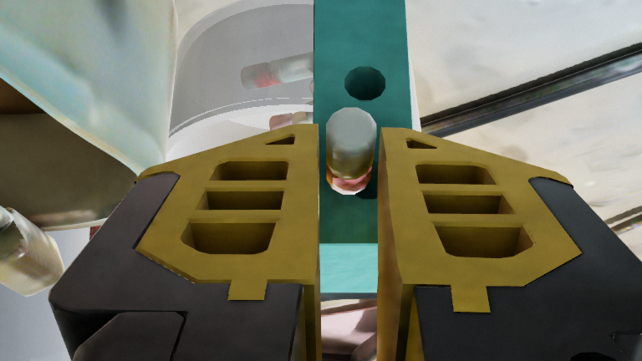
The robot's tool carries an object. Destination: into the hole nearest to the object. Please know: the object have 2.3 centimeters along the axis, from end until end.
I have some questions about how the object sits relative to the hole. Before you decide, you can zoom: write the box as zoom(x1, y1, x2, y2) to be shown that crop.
zoom(250, 50, 460, 260)
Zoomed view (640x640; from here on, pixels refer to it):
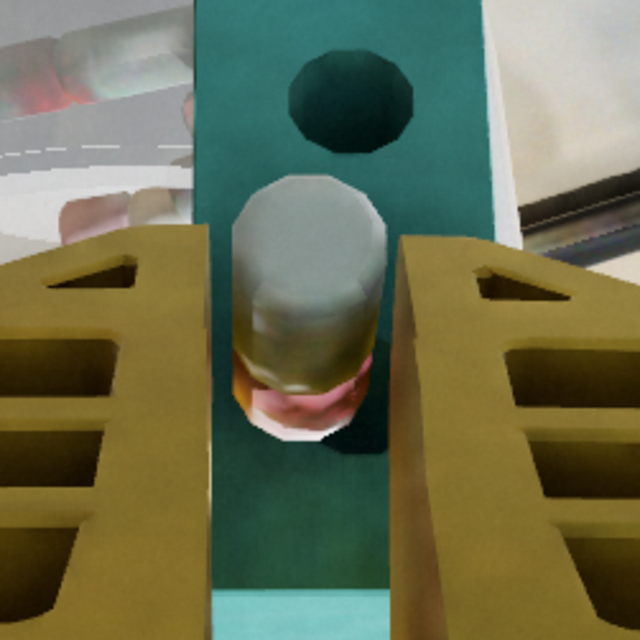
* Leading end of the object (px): (299, 383)
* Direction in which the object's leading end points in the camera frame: [0.01, 0.33, 0.94]
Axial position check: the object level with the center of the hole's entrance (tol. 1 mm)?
No
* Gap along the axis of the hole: 10.1 mm
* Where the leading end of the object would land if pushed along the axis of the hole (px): (295, 451)
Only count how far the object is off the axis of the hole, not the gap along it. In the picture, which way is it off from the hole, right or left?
left
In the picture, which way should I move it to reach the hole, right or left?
right
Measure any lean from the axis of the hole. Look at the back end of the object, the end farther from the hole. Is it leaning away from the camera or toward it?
Toward it
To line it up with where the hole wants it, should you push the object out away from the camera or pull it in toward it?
Push out
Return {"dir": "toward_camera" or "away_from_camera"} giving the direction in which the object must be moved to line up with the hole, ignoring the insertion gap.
{"dir": "away_from_camera"}
